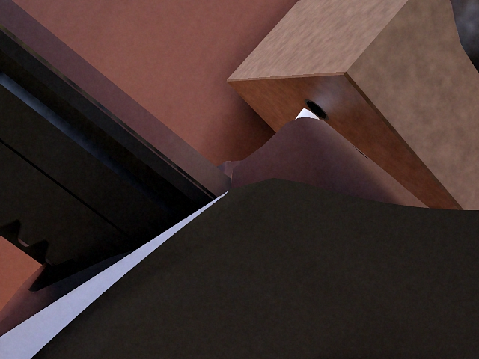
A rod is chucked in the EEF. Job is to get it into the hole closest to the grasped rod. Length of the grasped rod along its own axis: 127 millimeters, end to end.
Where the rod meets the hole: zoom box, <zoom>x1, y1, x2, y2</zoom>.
<zoom>270, 60, 370, 160</zoom>
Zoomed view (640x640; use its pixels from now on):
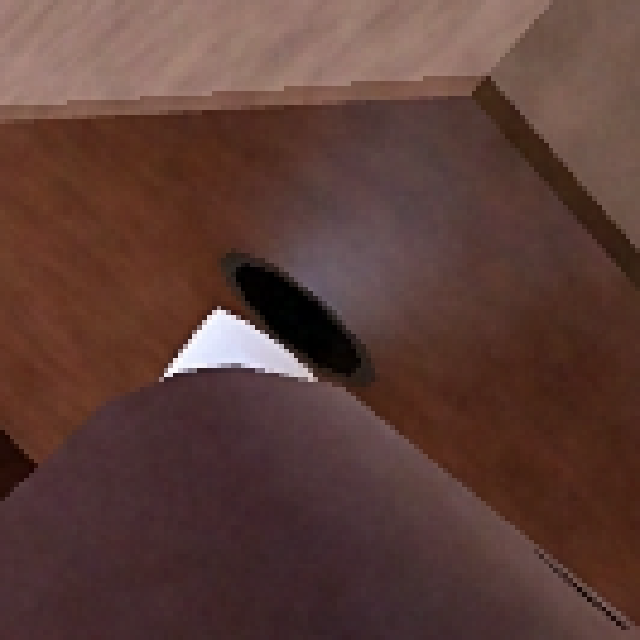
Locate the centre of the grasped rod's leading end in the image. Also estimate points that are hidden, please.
[267, 352]
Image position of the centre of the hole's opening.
[297, 320]
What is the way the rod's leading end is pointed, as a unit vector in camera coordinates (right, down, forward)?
[0.61, -0.79, 0.02]
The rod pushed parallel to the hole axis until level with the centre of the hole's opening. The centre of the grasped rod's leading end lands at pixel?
[283, 333]
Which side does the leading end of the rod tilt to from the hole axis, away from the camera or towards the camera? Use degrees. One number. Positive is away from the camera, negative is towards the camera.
-5
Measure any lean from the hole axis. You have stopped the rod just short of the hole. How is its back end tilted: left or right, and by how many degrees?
Right, 4°
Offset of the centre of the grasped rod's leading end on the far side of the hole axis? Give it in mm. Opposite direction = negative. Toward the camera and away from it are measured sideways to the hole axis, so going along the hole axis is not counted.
2.4
